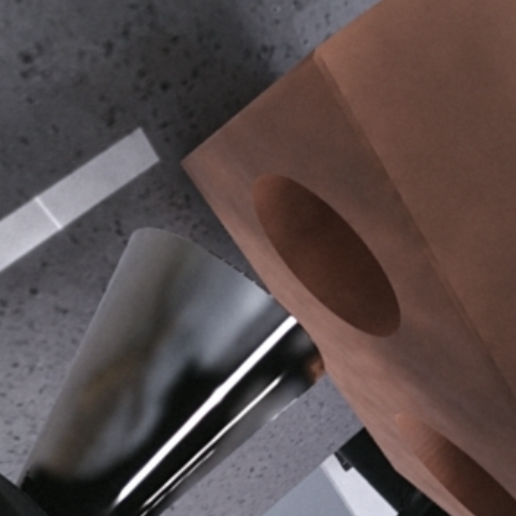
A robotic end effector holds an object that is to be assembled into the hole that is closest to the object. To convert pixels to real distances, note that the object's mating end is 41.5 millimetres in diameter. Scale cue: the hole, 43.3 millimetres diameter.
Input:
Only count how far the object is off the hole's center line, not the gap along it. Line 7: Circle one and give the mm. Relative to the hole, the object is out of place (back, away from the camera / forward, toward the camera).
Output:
Forward, toward the camera, 12.4 mm

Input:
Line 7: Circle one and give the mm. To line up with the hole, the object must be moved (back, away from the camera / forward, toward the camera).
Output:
Back, away from the camera, 12.4 mm

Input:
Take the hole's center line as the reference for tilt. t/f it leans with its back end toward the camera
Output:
true

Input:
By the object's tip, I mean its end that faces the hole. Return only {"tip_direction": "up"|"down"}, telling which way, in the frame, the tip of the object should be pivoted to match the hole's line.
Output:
{"tip_direction": "down"}

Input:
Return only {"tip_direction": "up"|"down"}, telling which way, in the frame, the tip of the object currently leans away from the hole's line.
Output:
{"tip_direction": "up"}

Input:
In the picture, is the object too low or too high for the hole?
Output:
It's too high in the picture.

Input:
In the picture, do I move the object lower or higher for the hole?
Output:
Move it lower in the picture.

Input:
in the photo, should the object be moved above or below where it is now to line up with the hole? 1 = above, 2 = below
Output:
2
